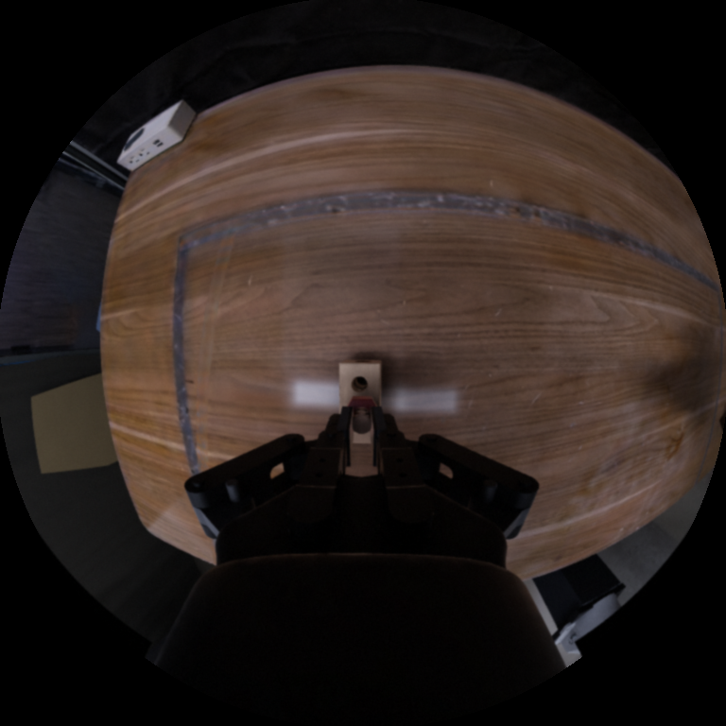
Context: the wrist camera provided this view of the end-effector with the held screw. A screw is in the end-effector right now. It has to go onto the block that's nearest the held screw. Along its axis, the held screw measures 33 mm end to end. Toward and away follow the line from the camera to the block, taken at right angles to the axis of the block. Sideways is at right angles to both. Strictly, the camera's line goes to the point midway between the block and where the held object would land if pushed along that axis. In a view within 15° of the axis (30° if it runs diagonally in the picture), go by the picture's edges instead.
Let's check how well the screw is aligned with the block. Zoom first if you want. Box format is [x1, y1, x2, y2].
[290, 340, 450, 500]
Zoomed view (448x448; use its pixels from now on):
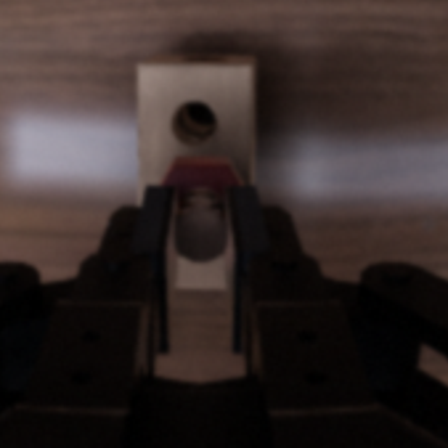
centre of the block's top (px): (194, 181)
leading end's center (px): (201, 199)
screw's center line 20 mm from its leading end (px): (200, 220)
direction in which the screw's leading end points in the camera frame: [0.00, -0.06, 1.00]
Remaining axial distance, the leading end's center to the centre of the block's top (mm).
Can't tell exactly at this size: about 0 to 19 mm. A closer look would help.
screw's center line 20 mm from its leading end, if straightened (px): (192, 223)
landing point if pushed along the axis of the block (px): (202, 196)
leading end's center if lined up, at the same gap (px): (193, 184)
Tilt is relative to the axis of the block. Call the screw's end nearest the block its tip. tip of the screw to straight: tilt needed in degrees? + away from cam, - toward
-4°
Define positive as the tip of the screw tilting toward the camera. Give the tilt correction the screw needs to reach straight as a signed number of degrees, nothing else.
4
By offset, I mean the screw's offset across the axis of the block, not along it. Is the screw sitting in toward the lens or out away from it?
out
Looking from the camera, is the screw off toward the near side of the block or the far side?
Far side
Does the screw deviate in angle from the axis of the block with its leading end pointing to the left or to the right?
left
